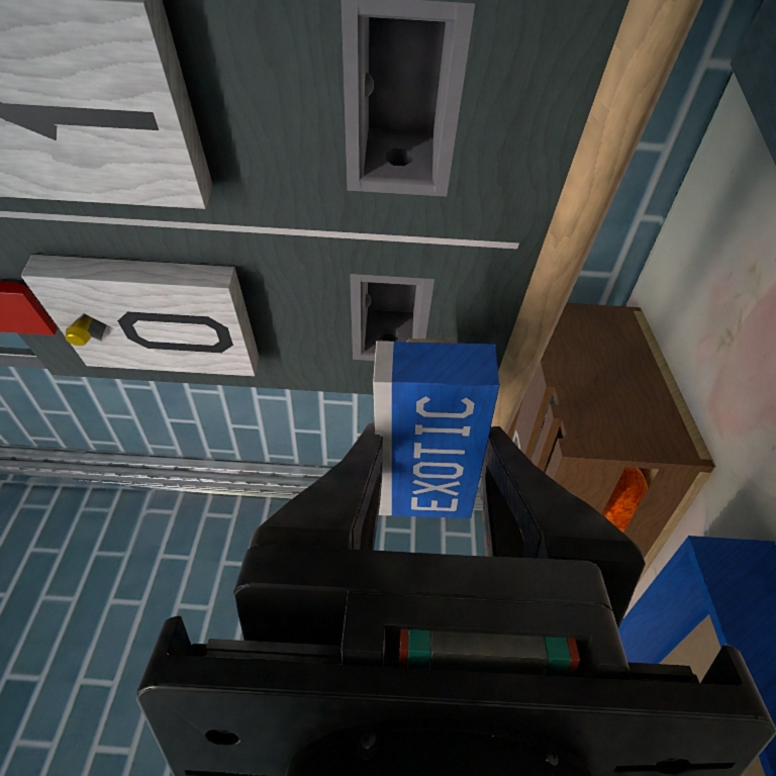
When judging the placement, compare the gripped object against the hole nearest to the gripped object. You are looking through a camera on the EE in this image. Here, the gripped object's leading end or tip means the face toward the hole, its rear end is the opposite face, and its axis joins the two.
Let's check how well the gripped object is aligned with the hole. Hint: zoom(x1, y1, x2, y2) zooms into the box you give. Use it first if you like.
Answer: zoom(310, 240, 580, 510)
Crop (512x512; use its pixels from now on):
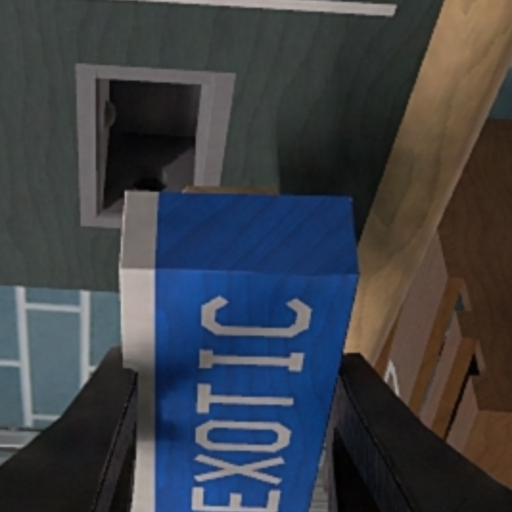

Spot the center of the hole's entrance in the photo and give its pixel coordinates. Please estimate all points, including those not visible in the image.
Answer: (150, 156)

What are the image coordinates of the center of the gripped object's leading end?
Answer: (225, 257)

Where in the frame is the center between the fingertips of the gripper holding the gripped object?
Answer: (228, 383)

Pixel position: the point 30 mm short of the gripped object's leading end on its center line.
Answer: (226, 388)

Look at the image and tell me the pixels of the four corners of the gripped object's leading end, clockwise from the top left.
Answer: (184, 182), (277, 185), (261, 321), (180, 319)

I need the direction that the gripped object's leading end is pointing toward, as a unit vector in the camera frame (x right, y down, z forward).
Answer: [0.04, -0.76, 0.65]

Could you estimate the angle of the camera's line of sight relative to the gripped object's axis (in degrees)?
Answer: 48°

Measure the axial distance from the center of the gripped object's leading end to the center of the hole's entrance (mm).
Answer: 19.3 mm

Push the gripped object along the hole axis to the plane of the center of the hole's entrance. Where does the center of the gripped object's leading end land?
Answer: (226, 174)

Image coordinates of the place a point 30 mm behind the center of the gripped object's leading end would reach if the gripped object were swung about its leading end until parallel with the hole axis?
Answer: (223, 402)

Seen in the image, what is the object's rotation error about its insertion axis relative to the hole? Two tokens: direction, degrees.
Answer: anticlockwise 3

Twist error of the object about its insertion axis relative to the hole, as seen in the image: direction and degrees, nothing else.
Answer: counterclockwise 3°

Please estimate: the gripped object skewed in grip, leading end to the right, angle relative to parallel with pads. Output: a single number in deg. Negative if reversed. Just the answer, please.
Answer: 0

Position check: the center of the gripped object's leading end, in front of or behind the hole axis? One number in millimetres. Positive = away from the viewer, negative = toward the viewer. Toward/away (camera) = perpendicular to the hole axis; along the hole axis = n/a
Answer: 5.0

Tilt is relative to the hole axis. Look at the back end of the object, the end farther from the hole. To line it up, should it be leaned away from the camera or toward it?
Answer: Away
